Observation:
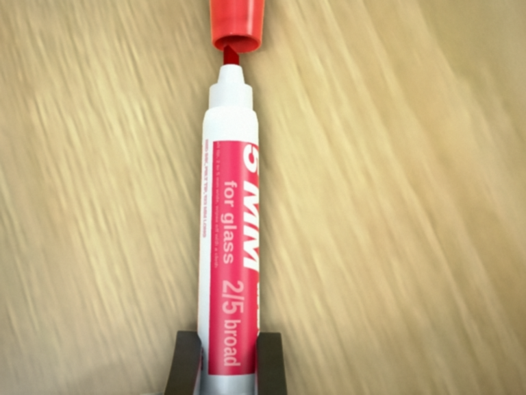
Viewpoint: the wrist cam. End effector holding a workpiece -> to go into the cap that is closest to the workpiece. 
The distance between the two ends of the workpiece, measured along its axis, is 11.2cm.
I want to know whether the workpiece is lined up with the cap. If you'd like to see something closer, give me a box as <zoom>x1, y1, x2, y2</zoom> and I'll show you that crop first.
<zoom>180, 10, 310, 140</zoom>
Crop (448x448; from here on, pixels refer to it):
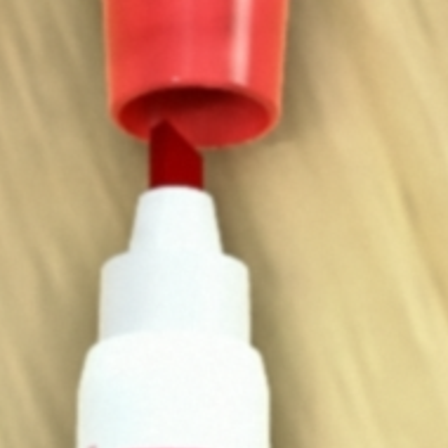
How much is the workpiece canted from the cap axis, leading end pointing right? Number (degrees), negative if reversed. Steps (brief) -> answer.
Leading end at (169, 127)
20 mm back along its center line: (166, 349)
If it were straight, that would be at (166, 348)
The difference has a component of 0.6 px right
At about 11.6 px/mm, that's 0.6 / 11.6 = 0.1 mm
Its back end leans asin(0.1 / 20) = 0° that way
So: 0
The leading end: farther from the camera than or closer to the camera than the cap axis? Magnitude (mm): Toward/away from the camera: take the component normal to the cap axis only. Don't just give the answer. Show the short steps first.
Leading end at (169, 127), cap at (193, 117)
Gap along the axis ≈ 1.1 mm
Pushed straight in, it lands at (169, 115)
Its miss has a component of 0.9 px closer to the camera
Scale that way ≈ 4.63 px/mm
Offset = 0.9 / 4.63 = 0.2 mm
So: closer, 0.2 mm
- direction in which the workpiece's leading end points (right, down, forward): [0.00, -0.99, 0.15]
